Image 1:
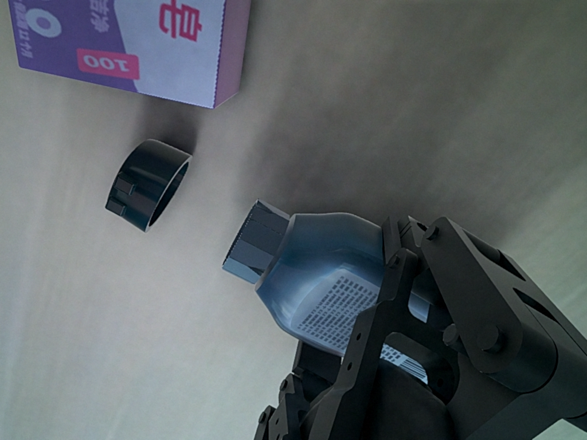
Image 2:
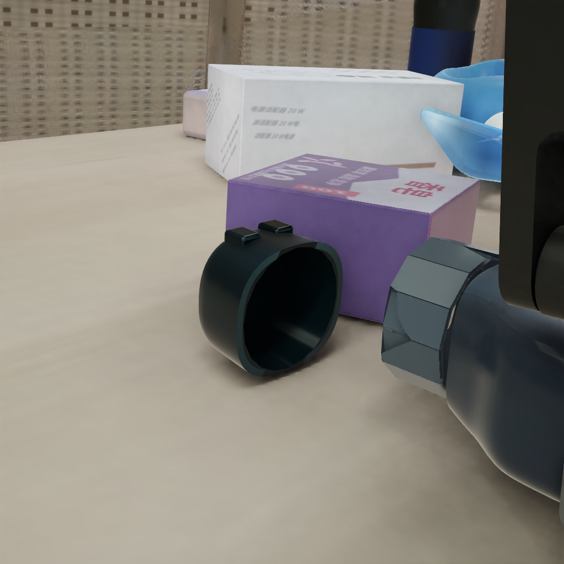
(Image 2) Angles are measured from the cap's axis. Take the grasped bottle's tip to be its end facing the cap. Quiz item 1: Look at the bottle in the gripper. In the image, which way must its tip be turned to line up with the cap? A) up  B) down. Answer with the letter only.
A

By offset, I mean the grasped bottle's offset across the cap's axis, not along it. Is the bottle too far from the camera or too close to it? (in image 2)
Too far from the camera, by 1.4 mm.

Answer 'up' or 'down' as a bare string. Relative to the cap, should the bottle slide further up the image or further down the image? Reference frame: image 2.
down
